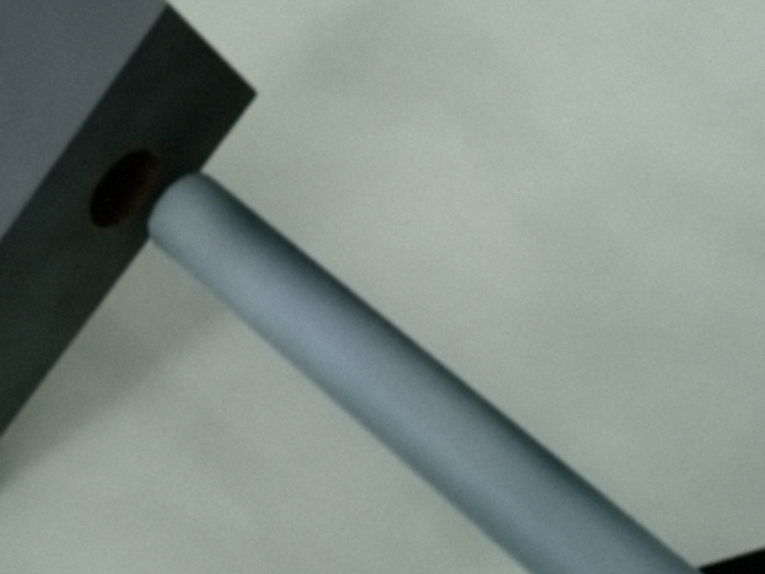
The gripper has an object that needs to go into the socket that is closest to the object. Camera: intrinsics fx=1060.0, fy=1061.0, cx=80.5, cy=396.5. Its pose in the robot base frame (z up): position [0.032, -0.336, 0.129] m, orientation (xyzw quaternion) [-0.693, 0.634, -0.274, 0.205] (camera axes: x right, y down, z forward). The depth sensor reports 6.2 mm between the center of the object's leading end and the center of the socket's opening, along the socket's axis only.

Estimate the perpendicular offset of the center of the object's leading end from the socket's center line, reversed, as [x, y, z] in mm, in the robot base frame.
[-1.3, 1.4, -1.4]
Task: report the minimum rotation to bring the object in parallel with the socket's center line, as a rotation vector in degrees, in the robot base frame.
[0, 0, 1]
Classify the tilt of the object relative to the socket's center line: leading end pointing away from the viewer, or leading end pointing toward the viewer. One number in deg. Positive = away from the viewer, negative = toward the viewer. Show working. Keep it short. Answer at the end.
If it were straight, the object would be seen about 62° from end-on
It's seen about 61° from end-on
Its rear end leans 62 - 61 = 1° toward the viewer, so its leading end points away from the viewer
=> 1
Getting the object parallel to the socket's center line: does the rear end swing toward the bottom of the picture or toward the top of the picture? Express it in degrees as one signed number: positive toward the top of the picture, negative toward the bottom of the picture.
1
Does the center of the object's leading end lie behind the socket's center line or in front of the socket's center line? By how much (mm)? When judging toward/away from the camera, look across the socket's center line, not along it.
0.4 mm behind
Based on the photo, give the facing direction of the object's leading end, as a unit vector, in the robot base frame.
[0.74, 0.67, 0.00]
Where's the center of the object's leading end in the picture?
(175, 204)
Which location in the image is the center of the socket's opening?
(124, 189)
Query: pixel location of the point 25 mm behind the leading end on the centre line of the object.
(340, 343)
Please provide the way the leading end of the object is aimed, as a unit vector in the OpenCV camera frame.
[-0.63, -0.64, 0.43]
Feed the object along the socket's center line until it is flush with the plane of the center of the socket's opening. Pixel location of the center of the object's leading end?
(138, 174)
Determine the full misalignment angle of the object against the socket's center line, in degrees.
1
